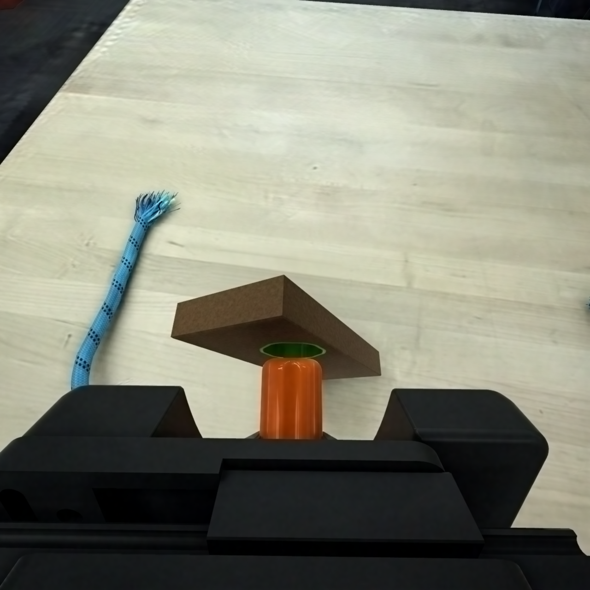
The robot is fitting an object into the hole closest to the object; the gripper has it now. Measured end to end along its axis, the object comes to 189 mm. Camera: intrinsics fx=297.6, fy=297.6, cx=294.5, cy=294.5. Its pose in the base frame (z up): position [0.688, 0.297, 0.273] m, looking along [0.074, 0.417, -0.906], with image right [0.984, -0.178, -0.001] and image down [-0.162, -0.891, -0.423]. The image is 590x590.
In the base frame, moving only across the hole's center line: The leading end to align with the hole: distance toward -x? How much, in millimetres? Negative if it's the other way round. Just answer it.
0.1
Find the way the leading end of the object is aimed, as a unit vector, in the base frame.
[0.19, 0.96, 0.19]
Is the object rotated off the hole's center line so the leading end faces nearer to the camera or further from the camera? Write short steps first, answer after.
If it were straight, the object would be seen about 77° from end-on
It's seen about 88° from end-on
Its rear end leans 88 - 77 = 11° further from the camera, so its leading end points nearer to the camera
Final answer: nearer
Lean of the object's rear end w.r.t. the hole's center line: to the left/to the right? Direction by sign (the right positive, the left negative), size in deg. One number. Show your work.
Leading end at [292, 358]
30 mm back along its center line: [291, 423]
If it were straight, that would be at [290, 424]
The difference has a component of 0.7 px to the right
At about 2.16 px/mm, that's 0.7 / 2.16 = 0.3 mm
Its rear end leans asin(0.3 / 30) = 1° that way, so its leading end points to the left
Final answer: 1
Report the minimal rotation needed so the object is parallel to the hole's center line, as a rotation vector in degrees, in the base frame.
[-11, 2, 0]
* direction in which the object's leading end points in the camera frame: [0.01, -0.97, 0.25]
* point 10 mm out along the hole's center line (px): [292, 368]
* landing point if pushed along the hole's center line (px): [292, 341]
